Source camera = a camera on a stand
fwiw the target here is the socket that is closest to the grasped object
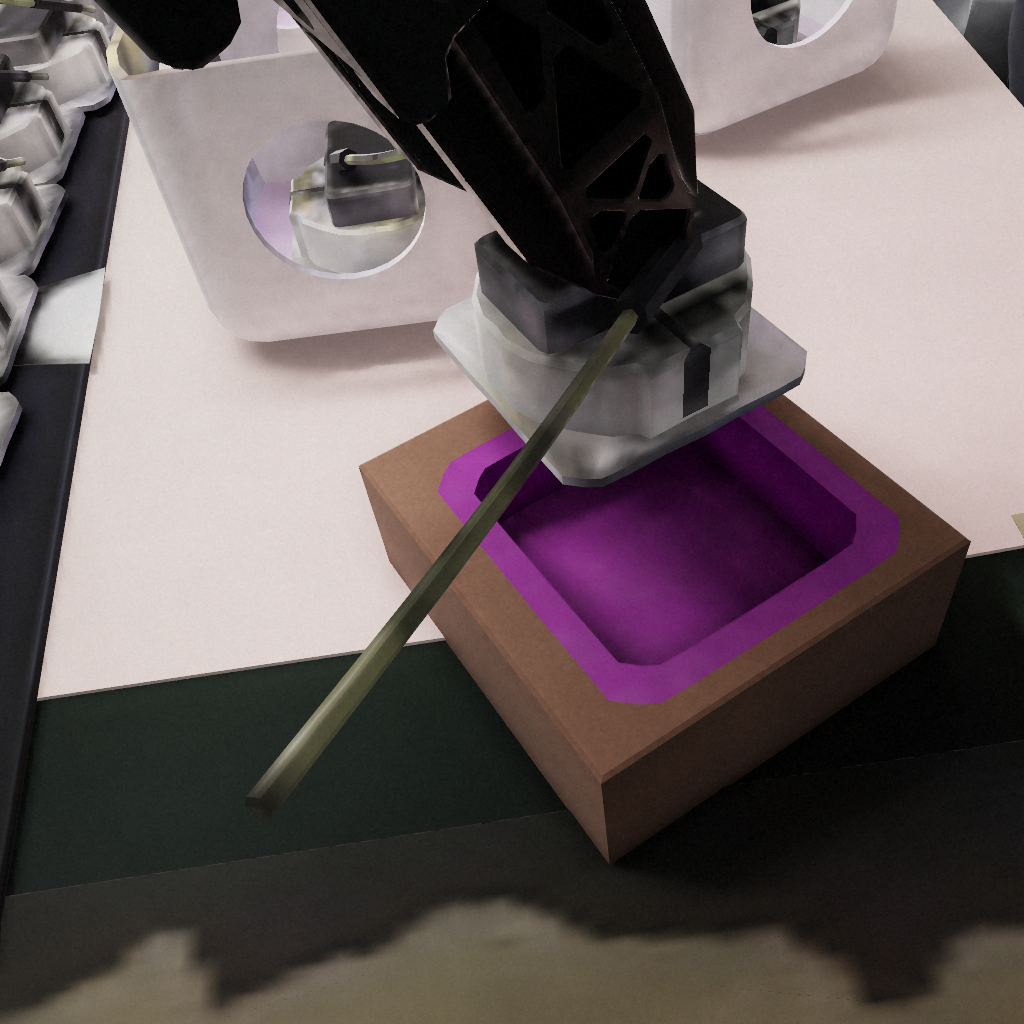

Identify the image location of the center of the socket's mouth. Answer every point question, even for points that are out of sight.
(658, 503)
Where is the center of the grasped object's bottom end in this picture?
(613, 355)
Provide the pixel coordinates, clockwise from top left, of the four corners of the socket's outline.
(460, 479), (676, 364), (876, 530), (634, 683)
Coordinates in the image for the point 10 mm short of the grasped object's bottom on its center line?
(612, 309)
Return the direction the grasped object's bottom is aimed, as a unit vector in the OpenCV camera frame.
[0.10, 0.65, 0.75]
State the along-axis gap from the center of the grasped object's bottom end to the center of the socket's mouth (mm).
17.3
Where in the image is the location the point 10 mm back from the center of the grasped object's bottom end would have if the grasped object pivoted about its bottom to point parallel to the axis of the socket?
(611, 309)
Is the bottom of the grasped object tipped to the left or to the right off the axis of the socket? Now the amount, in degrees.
1° left
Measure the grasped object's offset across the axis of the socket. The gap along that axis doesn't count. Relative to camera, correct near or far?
Near
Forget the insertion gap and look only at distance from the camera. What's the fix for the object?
Move it toward the camera.
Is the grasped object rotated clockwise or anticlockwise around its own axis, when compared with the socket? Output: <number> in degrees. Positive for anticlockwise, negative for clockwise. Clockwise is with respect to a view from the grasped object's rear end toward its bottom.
-2
